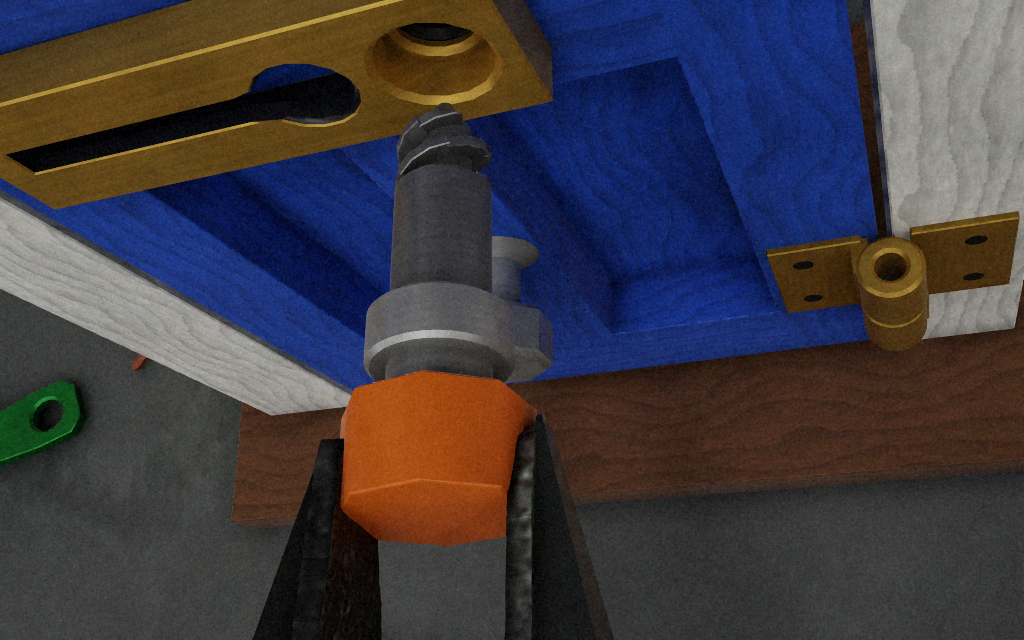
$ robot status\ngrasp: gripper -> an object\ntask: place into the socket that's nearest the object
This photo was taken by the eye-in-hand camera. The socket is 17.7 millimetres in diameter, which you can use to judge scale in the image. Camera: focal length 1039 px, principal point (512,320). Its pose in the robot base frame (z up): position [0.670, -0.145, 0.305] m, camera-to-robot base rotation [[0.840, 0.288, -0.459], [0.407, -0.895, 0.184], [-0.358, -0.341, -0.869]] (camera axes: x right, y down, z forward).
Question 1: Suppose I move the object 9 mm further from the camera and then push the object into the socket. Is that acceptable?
No. Swing the object's tail end 7.5 degrees further from the camera, pivoting on its leading end. Then make that move, and slide it straight in.

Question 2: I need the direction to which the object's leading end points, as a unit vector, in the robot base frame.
[-0.49, 0.87, -0.12]

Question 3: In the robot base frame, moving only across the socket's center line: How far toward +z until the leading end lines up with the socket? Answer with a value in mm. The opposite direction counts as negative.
-8

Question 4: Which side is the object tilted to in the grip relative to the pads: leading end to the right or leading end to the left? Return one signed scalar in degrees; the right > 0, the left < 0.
+0.9

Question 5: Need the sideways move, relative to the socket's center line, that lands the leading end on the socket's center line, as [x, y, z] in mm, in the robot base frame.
[-5.1, -2.5, -7.8]

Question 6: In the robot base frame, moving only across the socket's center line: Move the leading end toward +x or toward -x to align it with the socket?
-x

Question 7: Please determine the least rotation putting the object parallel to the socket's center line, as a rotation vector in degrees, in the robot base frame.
[6, 3, -3]

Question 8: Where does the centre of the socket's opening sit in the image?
(433,64)

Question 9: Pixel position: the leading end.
(445,106)

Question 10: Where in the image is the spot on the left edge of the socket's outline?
(370,61)

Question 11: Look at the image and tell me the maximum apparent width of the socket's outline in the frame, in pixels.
125 px

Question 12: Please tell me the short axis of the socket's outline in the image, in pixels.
74 px

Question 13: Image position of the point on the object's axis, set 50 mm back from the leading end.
(437,469)

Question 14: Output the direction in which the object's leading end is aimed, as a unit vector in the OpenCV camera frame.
[-0.01, -0.87, 0.48]

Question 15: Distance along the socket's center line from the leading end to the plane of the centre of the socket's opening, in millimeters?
13 mm

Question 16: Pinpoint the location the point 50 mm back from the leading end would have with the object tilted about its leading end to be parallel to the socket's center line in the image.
(436,487)

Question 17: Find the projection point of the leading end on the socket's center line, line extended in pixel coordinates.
(431,144)

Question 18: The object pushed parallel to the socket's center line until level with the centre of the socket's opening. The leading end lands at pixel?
(447,22)

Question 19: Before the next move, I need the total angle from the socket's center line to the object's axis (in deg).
7.5 degrees
